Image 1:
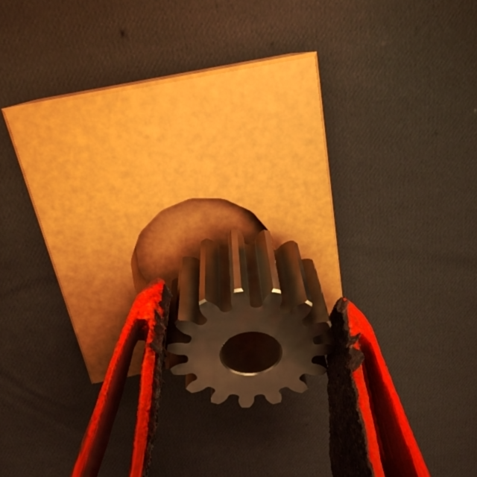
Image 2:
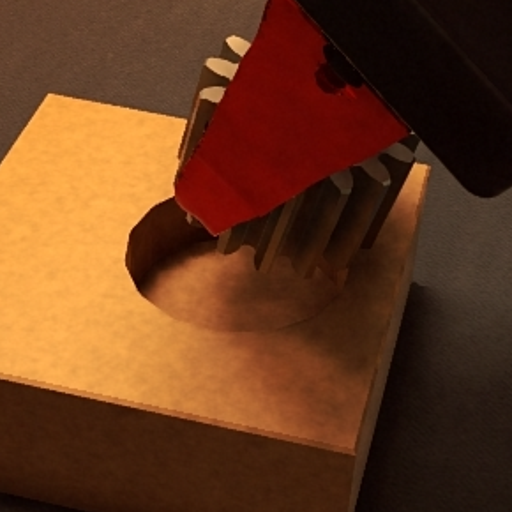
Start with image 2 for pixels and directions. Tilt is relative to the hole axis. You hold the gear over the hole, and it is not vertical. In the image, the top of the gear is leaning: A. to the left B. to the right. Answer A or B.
B
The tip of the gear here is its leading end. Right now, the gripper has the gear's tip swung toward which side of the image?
Left
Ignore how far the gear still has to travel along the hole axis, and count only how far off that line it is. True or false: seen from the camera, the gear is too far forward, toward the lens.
False
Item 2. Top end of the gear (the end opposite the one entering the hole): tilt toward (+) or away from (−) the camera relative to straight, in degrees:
8°
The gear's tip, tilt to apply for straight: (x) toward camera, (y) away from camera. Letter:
x
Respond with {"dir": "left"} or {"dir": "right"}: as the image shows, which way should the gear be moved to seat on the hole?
{"dir": "left"}
